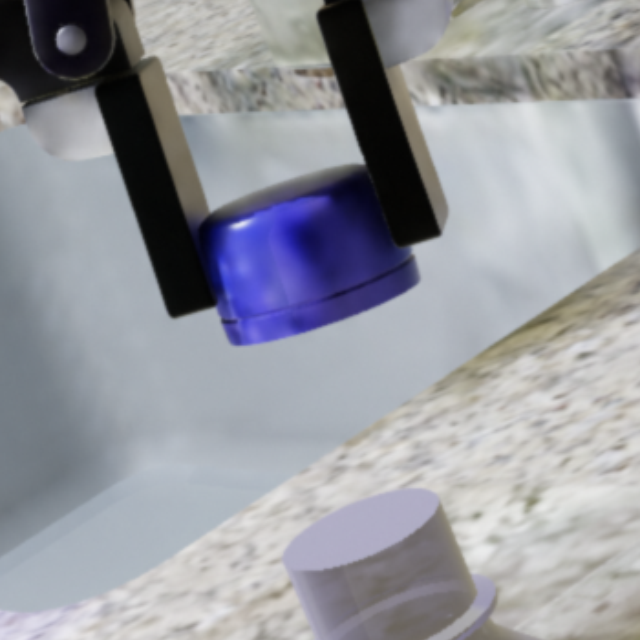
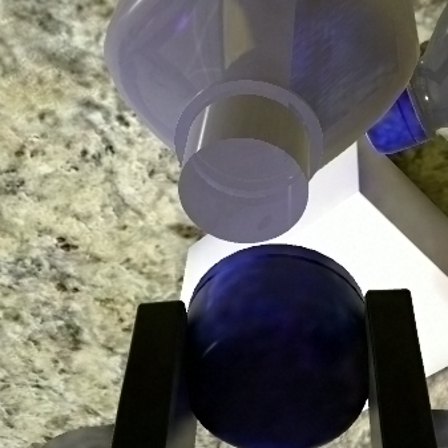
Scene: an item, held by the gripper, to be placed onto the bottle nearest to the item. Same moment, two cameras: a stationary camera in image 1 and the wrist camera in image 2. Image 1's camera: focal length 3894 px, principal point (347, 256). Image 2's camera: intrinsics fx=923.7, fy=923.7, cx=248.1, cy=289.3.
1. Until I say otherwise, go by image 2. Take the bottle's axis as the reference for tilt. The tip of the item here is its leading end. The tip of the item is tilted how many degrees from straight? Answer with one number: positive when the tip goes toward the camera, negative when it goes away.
-9°
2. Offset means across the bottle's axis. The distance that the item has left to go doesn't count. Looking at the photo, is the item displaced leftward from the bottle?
No
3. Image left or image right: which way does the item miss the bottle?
Image right
